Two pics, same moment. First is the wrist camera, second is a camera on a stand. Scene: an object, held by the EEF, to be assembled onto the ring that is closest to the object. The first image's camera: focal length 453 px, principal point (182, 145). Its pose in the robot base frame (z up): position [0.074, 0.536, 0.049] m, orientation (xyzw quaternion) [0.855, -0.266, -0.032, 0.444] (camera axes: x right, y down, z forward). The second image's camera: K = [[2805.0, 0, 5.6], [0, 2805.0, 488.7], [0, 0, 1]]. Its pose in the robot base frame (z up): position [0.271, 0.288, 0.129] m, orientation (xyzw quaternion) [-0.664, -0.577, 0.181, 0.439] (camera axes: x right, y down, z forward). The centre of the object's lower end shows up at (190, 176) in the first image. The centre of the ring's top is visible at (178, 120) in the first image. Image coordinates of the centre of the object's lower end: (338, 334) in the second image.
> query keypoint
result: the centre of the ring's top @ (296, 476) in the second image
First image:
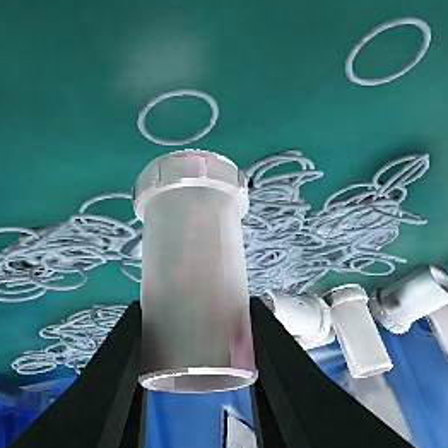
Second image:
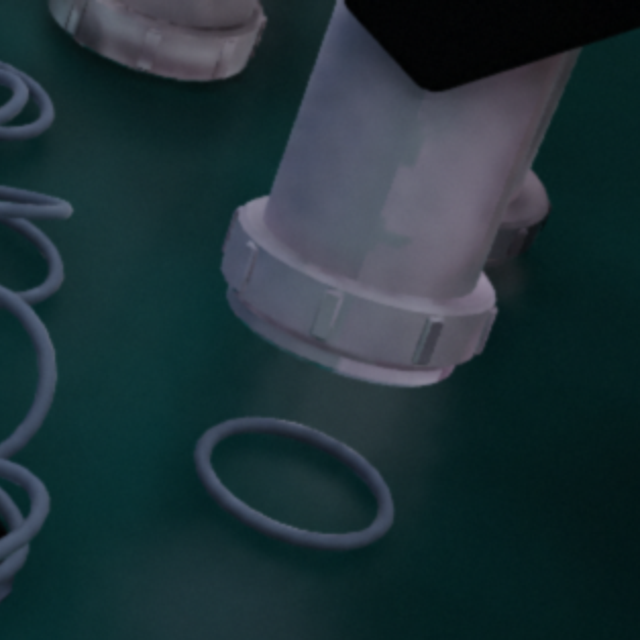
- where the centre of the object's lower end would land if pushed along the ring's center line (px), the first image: (178, 124)
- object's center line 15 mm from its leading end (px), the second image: (382, 211)
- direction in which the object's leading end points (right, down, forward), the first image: [-0.02, -0.80, 0.60]
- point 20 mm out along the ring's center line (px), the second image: (354, 333)

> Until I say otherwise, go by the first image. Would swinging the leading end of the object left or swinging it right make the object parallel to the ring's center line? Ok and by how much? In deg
9° left
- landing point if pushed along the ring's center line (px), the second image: (283, 470)

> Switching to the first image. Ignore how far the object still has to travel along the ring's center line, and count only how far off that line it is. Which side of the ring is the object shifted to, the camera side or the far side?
The far side, 2 mm.

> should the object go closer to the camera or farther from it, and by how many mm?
closer to the camera, 2 mm
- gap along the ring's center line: 19 mm
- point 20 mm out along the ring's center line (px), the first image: (191, 175)
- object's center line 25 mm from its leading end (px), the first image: (193, 265)
